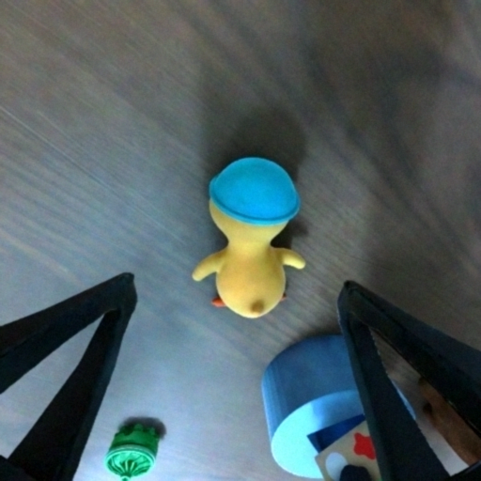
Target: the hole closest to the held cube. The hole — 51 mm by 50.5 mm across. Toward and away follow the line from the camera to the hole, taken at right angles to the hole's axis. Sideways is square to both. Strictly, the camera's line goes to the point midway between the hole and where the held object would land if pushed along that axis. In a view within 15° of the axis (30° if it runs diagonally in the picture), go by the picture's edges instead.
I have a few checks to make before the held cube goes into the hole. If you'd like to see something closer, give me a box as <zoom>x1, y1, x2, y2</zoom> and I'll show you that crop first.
<zoom>270, 341, 410, 481</zoom>
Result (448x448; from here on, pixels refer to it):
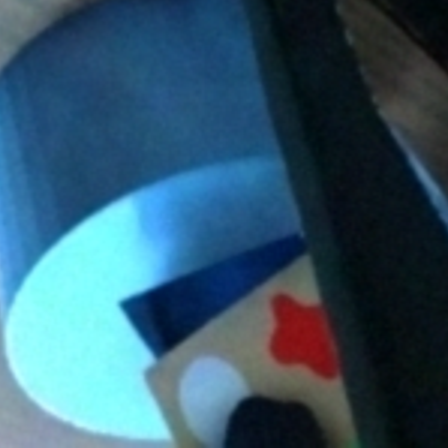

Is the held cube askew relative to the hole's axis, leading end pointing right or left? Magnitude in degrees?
Left, 13°

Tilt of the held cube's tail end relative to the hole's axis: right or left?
Right

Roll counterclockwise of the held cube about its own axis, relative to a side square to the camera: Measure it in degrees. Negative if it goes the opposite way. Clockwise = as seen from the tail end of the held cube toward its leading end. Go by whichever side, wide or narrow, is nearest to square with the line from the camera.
-1

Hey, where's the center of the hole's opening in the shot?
[237, 315]

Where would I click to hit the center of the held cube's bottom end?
[248, 353]

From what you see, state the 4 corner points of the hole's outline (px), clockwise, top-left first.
[114, 300], [304, 229], [352, 329], [178, 392]

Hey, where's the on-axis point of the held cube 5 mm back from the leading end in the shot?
[262, 376]

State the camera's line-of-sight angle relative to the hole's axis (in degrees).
66°

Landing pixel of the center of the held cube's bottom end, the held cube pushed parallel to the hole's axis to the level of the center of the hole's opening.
[233, 317]

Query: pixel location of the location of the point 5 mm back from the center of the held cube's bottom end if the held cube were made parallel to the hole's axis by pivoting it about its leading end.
[258, 378]
